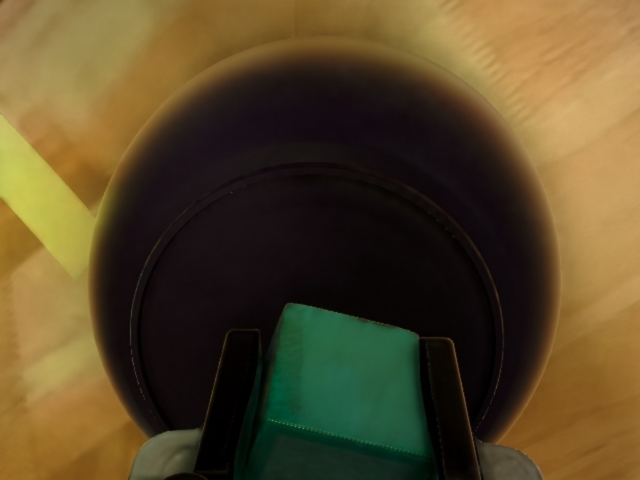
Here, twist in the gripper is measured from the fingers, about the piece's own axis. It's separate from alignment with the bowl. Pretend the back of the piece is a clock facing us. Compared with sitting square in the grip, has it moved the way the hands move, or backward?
It has moved the way the hands move, 15.8°.

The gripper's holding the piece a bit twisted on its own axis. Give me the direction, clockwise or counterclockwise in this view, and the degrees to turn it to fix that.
Counterclockwise, 15.8°

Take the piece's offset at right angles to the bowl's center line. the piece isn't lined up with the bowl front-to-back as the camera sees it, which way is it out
forward, toward the camera

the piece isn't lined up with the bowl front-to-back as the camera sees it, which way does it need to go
back, away from the camera

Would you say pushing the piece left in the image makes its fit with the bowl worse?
No

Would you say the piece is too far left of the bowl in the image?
No

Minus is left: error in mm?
6 mm

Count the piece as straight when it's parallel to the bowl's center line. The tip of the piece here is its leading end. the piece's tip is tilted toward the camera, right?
yes
